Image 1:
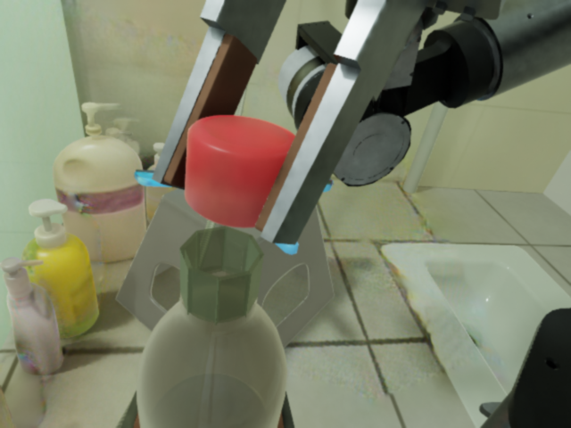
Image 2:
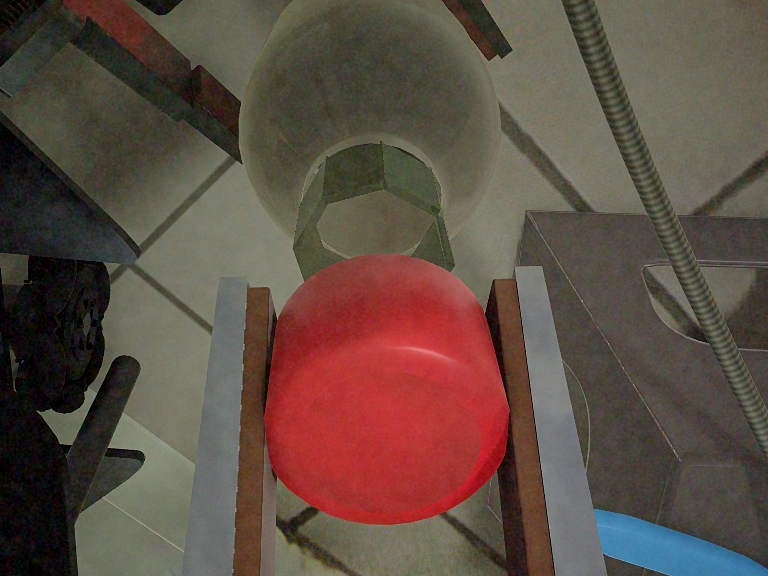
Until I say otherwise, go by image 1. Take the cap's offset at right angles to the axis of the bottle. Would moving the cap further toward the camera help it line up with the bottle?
Yes
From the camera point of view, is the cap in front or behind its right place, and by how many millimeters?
Behind, 5.5 mm
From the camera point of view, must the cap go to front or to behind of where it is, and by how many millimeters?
To front, 5.5 mm
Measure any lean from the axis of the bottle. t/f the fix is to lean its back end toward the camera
true
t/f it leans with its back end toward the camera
false
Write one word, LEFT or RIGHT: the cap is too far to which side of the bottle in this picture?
RIGHT
